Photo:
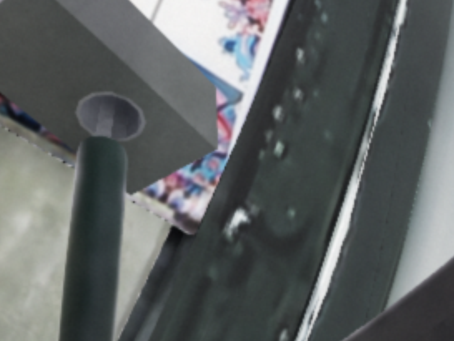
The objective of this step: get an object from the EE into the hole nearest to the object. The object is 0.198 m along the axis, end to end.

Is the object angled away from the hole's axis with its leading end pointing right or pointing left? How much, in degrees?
Left, 2°
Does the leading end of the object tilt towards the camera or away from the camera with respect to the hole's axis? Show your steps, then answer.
Leading end at (103, 146)
50 mm back along its center line: (90, 297)
If it were straight, that would be at (77, 313)
The difference has a component of 16.1 px towards the camera
At about 2.42 px/mm, that's 16.1 / 2.42 = 6.7 mm
Its rear end leans asin(6.7 / 50) = 8° that way, so its leading end points away from the camera
Answer: Away
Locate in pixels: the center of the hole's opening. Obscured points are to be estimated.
(110, 117)
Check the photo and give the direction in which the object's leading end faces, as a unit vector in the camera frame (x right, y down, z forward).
[0.02, -0.65, 0.76]
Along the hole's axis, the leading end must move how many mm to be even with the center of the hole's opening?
12.2 mm
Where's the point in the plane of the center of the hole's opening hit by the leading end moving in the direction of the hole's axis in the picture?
(108, 115)
